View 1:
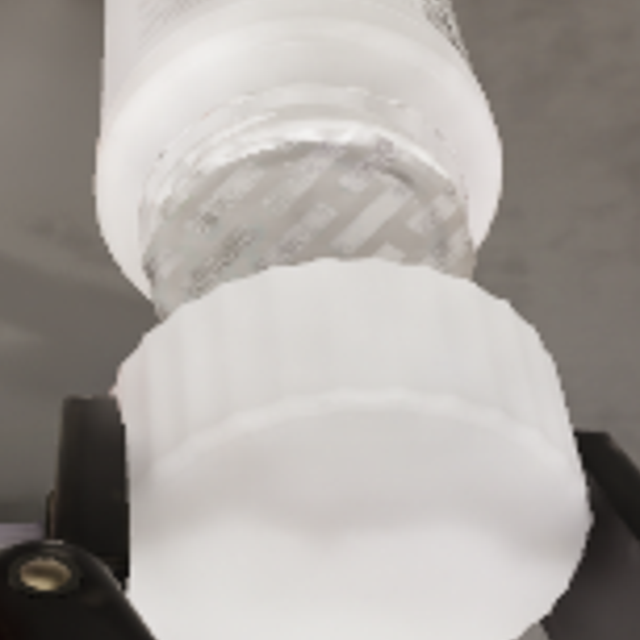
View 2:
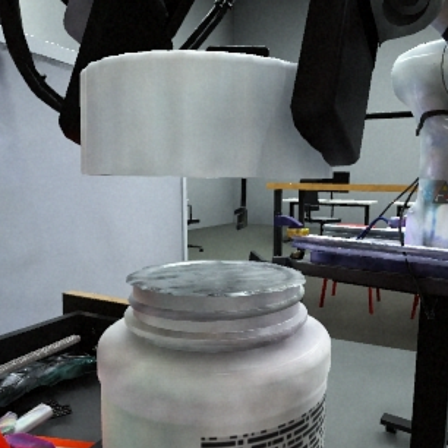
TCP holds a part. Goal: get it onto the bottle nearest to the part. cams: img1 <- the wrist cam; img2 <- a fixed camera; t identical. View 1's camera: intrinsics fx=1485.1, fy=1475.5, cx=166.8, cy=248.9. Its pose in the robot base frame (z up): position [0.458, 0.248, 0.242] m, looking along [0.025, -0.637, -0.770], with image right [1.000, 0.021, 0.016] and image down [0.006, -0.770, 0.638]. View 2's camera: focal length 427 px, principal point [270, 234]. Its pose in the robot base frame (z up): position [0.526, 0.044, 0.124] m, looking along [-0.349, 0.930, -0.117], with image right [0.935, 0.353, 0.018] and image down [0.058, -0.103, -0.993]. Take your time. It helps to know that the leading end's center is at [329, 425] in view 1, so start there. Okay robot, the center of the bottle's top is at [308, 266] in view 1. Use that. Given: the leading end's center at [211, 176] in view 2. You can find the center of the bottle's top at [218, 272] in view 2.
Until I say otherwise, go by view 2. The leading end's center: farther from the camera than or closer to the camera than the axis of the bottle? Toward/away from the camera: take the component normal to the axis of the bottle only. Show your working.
View 2: leading end at [211, 176], bottle at [218, 272]
View 1: leading end at [329, 425], bottle at [308, 266]
Let g be the gap along the axis, d the offset away from view 2's camera, and s the offset to the right in view 2
s ≈ -1.6 mm
In view 2 it looks 20.5 mm out along the axis: 0.98 g + 0.21 d = 20.5
In view 1 it looks 18.2 mm out along the axis: 0.65 g - 0.72 d - 0.23 s = 18.2
Solving: g = 22.0 mm, d = -4.9 mm
Answer: closer

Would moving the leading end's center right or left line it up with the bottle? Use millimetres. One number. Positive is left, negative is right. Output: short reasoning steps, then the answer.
Leading end at [211, 176], bottle at [218, 272]
Gap along the axis ≈ 22.0 mm
Pushed straight on, it lands at [211, 276]
Its miss has a component of 6.9 px left
Scale that way ≈ 4.45 px/mm
Offset = 6.9 / 4.45 = 1.6 mm
Answer: -1.6

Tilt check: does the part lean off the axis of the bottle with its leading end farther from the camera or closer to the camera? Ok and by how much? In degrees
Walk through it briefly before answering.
If it were straight, the part would be seen about 91° from end-on
It's seen about 89° from end-on
Its tail end leans 91 - 89 = 2° closer to the camera, so its leading end points farther from the camera
Answer: farther, 2 degrees
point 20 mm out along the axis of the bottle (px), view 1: [324, 381]
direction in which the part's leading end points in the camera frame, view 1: [-0.02, -0.66, 0.75]
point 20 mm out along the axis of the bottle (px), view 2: [218, 185]
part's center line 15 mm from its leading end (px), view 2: [211, 104]
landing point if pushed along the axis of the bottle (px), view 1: [312, 297]

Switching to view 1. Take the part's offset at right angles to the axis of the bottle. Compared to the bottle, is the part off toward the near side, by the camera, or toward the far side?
Toward the far side, 5.1 mm.
